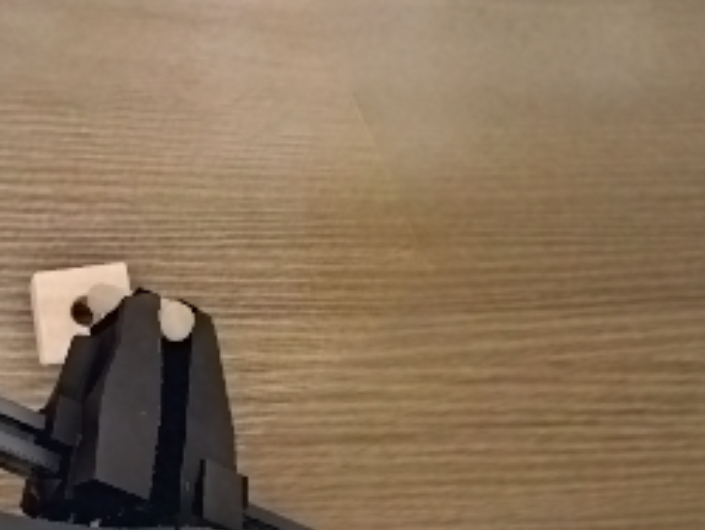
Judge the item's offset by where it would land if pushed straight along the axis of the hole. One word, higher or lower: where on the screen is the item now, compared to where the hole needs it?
higher
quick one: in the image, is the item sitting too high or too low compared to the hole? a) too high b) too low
a
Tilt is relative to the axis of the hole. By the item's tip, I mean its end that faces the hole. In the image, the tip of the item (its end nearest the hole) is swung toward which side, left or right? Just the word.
left
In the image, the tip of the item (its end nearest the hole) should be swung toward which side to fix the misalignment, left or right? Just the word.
right
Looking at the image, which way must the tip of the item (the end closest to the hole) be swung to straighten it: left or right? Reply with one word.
right
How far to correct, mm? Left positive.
4 mm
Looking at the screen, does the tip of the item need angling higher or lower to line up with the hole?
Lower
